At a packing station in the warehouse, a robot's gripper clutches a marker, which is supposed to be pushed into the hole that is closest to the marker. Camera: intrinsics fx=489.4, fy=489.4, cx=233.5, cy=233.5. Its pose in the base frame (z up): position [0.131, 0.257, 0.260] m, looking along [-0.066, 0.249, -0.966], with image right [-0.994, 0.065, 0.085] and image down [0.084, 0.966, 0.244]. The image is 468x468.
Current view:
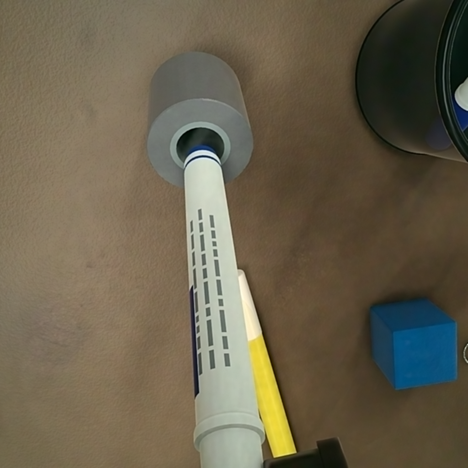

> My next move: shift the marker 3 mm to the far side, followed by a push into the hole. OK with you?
Not yet. That move goes the wrong way. Move the marker 3 mm to the near side. Then slide it straight in.
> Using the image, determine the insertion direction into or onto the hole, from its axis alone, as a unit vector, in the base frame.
[0.00, -0.48, -0.88]
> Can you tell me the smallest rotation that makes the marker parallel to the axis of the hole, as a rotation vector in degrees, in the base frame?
[-1, 0, 0]
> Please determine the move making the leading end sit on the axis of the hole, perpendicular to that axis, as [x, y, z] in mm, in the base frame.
[0.1, -2.2, 1.2]
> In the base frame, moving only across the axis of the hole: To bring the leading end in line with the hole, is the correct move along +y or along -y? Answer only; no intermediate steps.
-y
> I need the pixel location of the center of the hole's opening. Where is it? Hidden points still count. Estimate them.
(200, 148)
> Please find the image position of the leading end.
(201, 158)
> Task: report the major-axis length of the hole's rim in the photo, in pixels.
48 px
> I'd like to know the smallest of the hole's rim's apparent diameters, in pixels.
41 px
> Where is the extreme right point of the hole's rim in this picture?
(224, 146)
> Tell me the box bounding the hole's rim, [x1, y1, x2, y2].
[176, 127, 224, 168]
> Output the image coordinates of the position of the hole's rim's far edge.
(202, 168)
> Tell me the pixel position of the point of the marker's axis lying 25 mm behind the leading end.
(205, 199)
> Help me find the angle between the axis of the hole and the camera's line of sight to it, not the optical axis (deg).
33 degrees
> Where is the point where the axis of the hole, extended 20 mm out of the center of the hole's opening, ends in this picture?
(203, 180)
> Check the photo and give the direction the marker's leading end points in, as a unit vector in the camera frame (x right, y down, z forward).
[-0.10, -0.67, 0.74]
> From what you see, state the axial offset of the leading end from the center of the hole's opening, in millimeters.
3 mm
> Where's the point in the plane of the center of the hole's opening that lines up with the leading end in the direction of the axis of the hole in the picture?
(201, 154)
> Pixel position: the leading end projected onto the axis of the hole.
(200, 152)
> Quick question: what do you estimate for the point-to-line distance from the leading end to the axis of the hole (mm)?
3 mm
